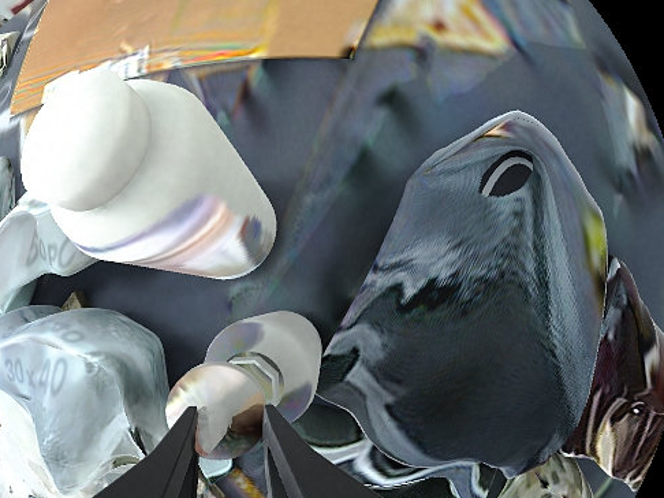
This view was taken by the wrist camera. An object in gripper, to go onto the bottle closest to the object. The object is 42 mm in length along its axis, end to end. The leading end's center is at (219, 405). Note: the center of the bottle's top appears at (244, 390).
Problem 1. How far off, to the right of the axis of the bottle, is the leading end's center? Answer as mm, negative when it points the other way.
-3.9
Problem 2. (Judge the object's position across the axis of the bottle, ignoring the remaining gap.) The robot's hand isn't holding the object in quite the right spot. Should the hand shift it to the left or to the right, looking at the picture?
It should shift it to the right.
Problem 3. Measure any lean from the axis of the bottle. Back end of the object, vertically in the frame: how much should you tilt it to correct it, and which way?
2°, down
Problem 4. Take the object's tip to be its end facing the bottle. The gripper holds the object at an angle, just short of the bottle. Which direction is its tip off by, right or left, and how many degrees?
Left, 13 degrees
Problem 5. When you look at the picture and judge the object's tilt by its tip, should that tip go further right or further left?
The tip should go further right.
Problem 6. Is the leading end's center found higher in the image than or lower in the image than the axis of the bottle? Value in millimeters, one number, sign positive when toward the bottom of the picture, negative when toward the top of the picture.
-0.7
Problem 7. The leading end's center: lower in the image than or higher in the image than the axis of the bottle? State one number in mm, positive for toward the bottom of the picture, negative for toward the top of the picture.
-0.7
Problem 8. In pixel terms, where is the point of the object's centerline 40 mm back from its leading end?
(203, 447)
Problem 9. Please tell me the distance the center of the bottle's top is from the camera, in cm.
15.2 cm
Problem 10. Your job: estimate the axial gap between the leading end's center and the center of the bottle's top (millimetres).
25.0 mm
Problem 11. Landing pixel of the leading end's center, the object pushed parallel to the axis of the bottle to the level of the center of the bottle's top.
(236, 388)
